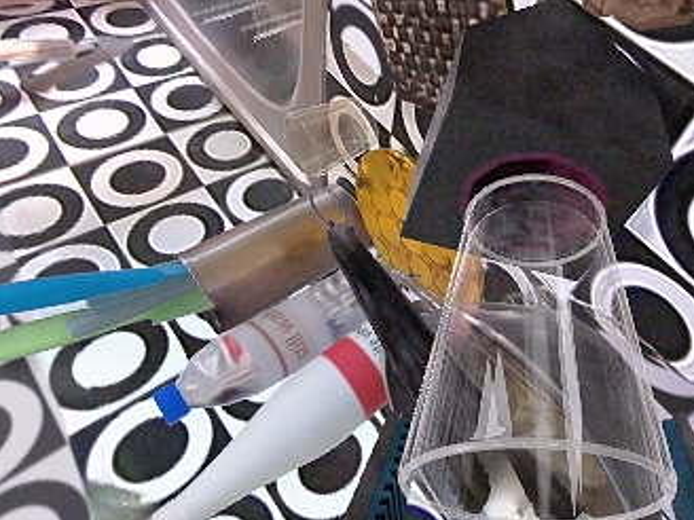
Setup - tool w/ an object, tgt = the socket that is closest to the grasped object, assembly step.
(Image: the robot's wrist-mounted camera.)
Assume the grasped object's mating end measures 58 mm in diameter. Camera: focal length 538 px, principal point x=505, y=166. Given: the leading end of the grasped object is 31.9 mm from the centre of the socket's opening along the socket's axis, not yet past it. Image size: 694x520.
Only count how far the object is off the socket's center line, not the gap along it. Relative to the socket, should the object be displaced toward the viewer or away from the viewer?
Away from the viewer
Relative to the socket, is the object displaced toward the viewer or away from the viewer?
Toward the viewer
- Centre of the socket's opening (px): x=533, y=206
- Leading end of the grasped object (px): x=534, y=222
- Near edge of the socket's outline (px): x=533, y=157
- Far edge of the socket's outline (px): x=533, y=247
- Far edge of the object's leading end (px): x=534, y=264
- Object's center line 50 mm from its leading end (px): x=535, y=350
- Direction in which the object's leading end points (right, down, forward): [0.04, -0.70, 0.71]
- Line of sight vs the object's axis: 50°
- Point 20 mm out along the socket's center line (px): x=533, y=242
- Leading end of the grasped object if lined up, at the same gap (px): x=533, y=265
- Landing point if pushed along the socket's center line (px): x=535, y=163
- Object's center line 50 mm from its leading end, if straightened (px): x=534, y=349
